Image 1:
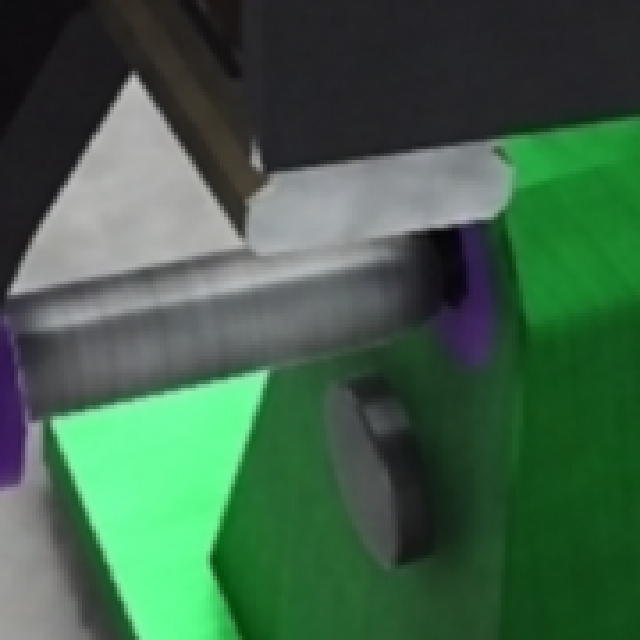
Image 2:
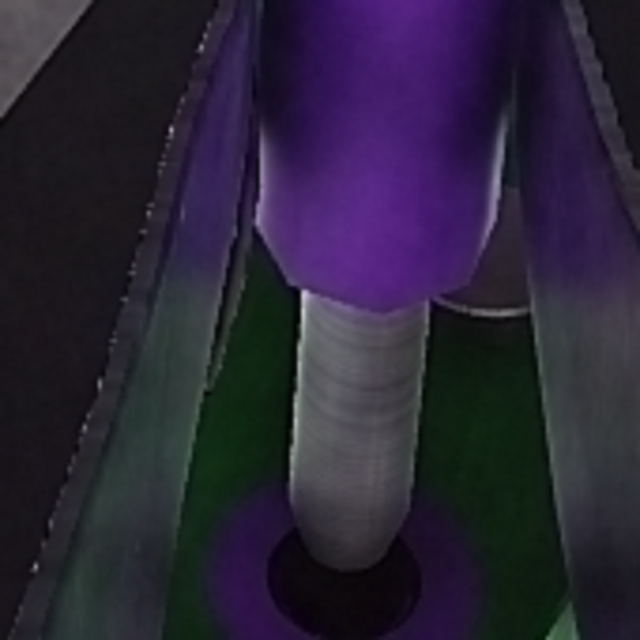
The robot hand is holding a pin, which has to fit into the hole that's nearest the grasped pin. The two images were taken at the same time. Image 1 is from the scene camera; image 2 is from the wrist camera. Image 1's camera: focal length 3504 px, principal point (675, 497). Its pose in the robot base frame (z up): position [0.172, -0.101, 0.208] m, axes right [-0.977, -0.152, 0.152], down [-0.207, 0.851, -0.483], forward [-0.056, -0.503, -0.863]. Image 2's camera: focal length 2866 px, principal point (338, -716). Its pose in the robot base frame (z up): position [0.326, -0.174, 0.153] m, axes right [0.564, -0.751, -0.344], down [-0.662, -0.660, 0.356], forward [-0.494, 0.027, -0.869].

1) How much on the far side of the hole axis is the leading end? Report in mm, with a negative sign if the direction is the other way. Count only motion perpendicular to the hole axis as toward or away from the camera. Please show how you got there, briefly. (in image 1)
Image 1: leading end at (428, 270), hole at (438, 233)
Image 2: leading end at (346, 534), hole at (344, 578)
Let g be the gap along the axis, d the offset away from image 1's camera, and s the offset downward in image 1
s ≈ 2.1 mm
In image 1 it looks 1.3 mm out along the axis: 0.96 g + 0.28 d = 1.3
In image 2 it looks -0.1 mm across the axis (right is positive): 0.72 d - 0.7 s = -0.1
Solving: g = 0.8 mm, d = 1.9 mm
=> 1.9
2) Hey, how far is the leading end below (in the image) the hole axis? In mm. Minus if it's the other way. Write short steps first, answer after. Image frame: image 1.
Leading end at (428, 270), hole at (438, 233)
Gap along the axis ≈ 0.8 mm
Pushed straight in, it lands at (440, 267)
Its miss has a component of 32.7 px down in the image
Scale that way ≈ 15.61 px/mm
Offset = 32.7 / 15.61 = 2.1 mm
=> 2.1
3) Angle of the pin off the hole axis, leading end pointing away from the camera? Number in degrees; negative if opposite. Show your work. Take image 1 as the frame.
Leading end at (428, 270)
20 mm back along its center line: (132, 335)
If it were straight, that would be at (135, 361)
The difference has a component of 4.1 px closer to the camera
At about 3.05 px/mm, that's 4.1 / 3.05 = 1.3 mm
Its tail end leans asin(1.3 / 20) = 4° that way, so its leading end points farther from the camera
=> 4
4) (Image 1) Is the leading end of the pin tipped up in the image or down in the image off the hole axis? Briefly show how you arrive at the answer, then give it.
Leading end at (428, 270)
20 mm back along its center line: (132, 335)
If it were straight, that would be at (135, 361)
The difference has a component of 26.1 px up in the image
At about 16.06 px/mm, that's 26.1 / 16.06 = 1.6 mm
Its tail end leans asin(1.6 / 20) = 5° that way, so its leading end points down in the image
=> down
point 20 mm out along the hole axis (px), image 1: (143, 323)
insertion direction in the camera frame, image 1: [0.90, -0.31, 0.32]
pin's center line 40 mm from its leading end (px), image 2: (384, 88)
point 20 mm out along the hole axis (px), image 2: (362, 340)
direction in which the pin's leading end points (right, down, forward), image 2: [-0.06, 0.87, 0.48]
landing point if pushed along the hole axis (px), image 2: (345, 544)
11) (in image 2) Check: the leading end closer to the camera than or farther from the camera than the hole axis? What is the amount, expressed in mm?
farther, 2.8 mm
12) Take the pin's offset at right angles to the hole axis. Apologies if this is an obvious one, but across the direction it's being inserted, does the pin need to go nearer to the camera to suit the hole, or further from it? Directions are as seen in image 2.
nearer
